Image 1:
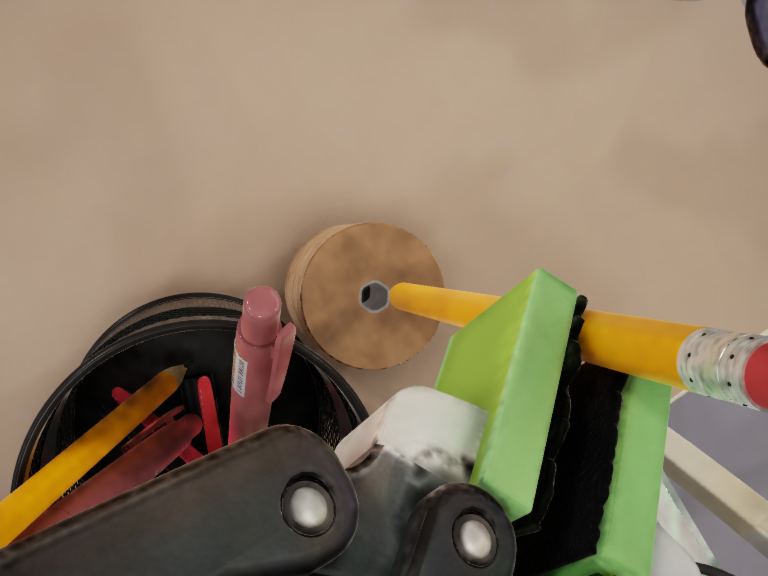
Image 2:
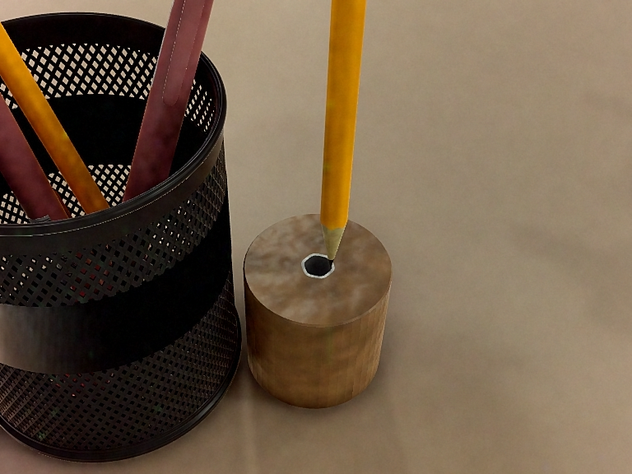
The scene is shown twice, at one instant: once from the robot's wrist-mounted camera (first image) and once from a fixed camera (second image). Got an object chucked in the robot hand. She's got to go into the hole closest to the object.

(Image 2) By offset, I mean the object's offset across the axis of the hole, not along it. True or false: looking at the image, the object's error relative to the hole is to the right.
True
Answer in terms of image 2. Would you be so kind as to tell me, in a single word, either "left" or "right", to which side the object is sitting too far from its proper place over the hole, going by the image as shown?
right
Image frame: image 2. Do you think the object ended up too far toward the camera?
Yes
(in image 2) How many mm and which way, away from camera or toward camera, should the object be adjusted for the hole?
1.4 mm away from the camera.
